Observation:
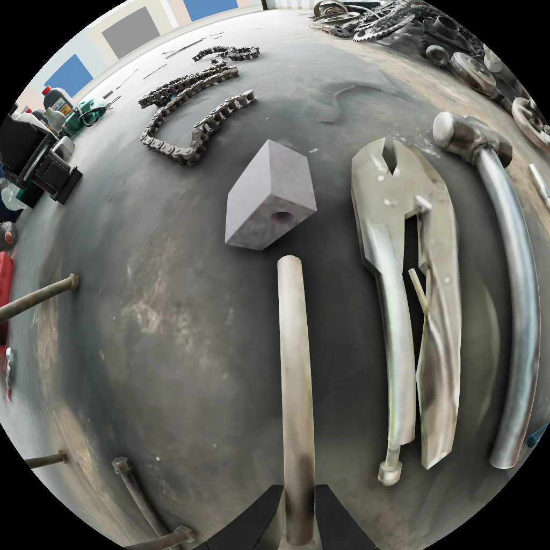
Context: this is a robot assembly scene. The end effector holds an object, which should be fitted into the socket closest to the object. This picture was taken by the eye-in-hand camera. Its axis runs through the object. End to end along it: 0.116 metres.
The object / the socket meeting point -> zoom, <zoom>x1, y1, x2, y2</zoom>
<zoom>150, 170, 350, 370</zoom>
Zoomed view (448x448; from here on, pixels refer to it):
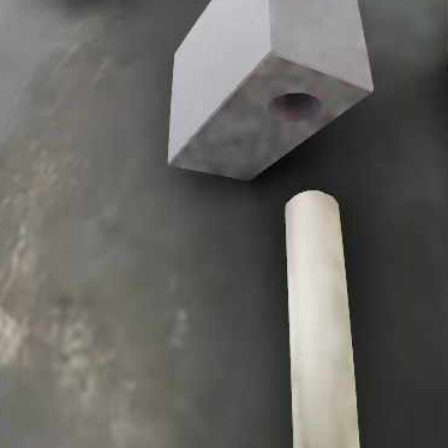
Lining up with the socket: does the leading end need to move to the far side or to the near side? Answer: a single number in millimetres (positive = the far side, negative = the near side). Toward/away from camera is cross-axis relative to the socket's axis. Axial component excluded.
-2.5
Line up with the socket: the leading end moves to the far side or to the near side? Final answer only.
Near side
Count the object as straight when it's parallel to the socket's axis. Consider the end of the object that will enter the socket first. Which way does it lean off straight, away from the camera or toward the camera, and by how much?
Away from the camera, 13°
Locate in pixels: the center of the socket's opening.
(294, 108)
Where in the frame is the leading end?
(311, 202)
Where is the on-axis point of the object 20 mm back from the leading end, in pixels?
(317, 300)
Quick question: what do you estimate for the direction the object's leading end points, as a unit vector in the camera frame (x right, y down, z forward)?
[-0.03, -0.86, 0.51]
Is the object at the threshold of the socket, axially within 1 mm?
No
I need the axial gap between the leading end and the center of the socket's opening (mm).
19.5
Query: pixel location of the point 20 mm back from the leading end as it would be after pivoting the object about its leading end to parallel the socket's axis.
(318, 307)
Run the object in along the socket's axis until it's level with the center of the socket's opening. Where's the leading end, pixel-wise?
(304, 114)
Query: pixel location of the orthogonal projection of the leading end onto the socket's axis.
(301, 198)
